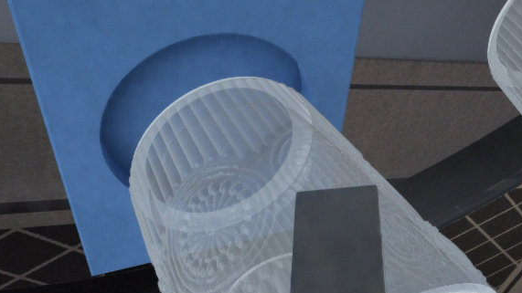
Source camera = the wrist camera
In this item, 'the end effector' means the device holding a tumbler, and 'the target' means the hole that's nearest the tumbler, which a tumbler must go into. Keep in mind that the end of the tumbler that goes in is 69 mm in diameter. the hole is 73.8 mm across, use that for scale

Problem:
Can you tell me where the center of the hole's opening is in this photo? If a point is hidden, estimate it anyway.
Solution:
(211, 129)

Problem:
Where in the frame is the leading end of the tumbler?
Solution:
(222, 154)

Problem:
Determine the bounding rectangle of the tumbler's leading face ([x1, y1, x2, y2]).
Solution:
[130, 74, 303, 222]

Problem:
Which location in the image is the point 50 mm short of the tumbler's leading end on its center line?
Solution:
(286, 258)

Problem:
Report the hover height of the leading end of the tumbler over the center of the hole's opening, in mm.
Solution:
6.0 mm

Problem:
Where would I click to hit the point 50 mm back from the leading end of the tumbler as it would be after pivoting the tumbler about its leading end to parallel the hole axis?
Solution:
(268, 267)

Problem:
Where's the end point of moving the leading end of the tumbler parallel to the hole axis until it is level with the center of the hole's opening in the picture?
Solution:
(217, 143)

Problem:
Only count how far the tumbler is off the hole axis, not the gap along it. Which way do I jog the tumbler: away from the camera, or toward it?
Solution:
toward

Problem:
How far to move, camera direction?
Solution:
7.4 mm toward the camera.

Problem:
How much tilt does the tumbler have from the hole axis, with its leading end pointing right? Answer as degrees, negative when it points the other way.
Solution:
-7

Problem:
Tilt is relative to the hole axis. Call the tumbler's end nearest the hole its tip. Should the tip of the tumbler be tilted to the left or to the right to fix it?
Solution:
The tip should be tilted to the right.
